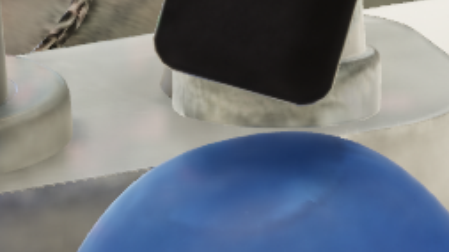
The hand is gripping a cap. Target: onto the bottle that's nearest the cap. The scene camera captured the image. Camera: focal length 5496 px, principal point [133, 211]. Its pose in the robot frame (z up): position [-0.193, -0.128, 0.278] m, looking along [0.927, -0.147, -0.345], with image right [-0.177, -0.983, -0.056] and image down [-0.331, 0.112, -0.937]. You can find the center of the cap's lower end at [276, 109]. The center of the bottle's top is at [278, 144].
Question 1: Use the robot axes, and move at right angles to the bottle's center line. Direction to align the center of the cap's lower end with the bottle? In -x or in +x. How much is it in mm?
-x, 4.1 mm
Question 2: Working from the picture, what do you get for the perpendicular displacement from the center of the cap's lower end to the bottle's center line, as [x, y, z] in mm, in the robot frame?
[-4.1, 0.7, 0.0]
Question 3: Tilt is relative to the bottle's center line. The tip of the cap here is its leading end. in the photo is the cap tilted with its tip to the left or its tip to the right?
left
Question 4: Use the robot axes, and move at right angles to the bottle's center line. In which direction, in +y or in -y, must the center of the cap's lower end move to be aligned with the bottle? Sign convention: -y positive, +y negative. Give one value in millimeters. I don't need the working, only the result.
-0.7
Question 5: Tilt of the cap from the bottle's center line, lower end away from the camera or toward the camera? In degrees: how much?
toward, 9°
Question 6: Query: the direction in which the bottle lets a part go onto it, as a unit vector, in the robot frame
[0.00, 0.00, -1.00]
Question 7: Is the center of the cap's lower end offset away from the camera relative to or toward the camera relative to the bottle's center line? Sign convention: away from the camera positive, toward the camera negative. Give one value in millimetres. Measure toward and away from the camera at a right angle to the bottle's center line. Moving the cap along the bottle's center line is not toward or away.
4.1
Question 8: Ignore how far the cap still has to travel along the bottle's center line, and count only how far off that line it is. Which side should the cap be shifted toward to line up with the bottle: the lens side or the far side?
the lens side
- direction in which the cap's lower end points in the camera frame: [0.00, 0.98, 0.20]
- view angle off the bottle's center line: 70°
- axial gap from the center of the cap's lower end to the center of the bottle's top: 3.0 mm
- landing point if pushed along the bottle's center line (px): [277, 132]
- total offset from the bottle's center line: 4.1 mm
